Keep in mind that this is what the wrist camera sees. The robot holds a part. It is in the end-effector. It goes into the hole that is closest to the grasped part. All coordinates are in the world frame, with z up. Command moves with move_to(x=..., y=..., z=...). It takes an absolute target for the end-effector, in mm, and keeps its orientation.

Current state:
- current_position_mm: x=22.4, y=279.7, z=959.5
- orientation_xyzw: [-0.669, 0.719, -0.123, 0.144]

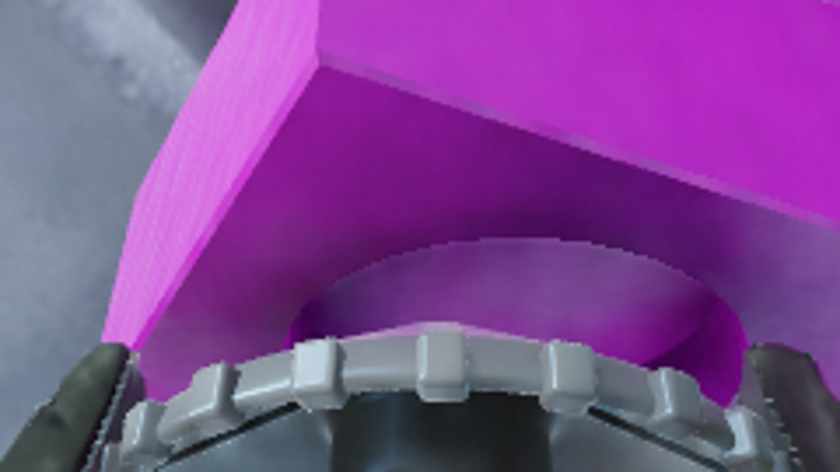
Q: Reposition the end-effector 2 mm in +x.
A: move_to(x=24.4, y=279.7, z=959.5)
